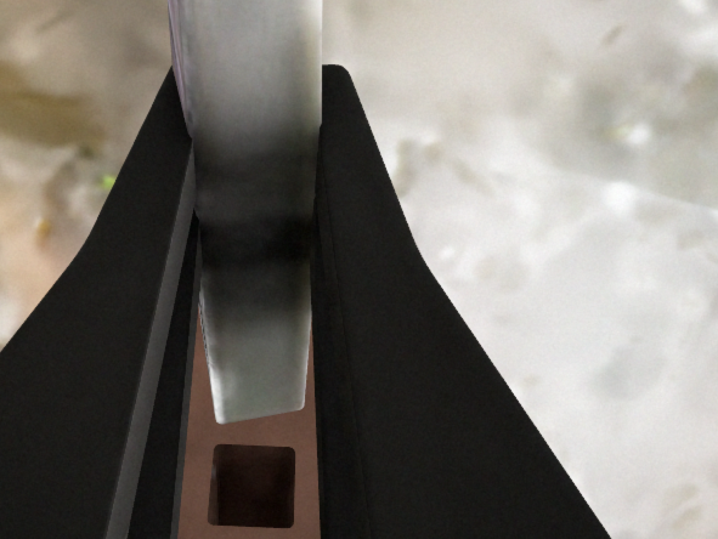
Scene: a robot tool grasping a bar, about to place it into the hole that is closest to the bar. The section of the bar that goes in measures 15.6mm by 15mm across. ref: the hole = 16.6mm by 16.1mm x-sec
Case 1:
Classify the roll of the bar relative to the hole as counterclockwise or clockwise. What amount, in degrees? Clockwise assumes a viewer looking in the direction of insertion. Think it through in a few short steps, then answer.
Across its leading end, its midline runs from [209, 384] to [296, 369]
Matched to the hole, that would run from [209, 375] to [297, 378]
So it's rolled about 13° counterclockwise
Answer: counterclockwise, 13°
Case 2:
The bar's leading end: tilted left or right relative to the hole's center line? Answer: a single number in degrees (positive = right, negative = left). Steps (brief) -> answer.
Leading end at [253, 376]
50 mm back along its center line: [247, 227]
If it were straight, that would be at [253, 181]
The difference has a component of 5.4 px left
At about 7.57 px/mm, that's 5.4 / 7.57 = 0.7 mm
Its tail end leans asin(0.7 / 50) = 1° that way, so its leading end points right
Answer: 1
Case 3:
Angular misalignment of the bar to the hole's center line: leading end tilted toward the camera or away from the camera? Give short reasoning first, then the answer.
Leading end at [253, 376]
50 mm back along its center line: [247, 227]
If it were straight, that would be at [253, 181]
The difference has a component of 43.1 px toward the camera
At about 5.82 px/mm, that's 43.1 / 5.82 = 7.4 mm
Its tail end leans asin(7.4 / 50) = 9° that way, so its leading end points away from the camera
Answer: away
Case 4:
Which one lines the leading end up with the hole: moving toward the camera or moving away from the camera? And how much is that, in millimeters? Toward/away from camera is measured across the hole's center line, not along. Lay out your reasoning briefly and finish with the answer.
Leading end at [253, 376], hole at [252, 485]
Gap along the axis ≈ 34.2 mm
Pushed straight in, it lands at [253, 470]
Its miss has a component of 14.7 px away from the camera
Scale that way ≈ 4.87 px/mm
Offset = 14.7 / 4.87 = 3.0 mm
Answer: toward, 3.0 mm
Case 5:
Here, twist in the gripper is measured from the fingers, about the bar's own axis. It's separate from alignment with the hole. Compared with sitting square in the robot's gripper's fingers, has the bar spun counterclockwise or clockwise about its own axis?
counterclockwise
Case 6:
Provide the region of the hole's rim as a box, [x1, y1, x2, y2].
[206, 443, 296, 528]
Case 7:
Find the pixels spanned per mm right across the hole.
5.3
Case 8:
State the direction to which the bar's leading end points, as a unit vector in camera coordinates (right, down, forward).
[0.00, 0.53, 0.85]
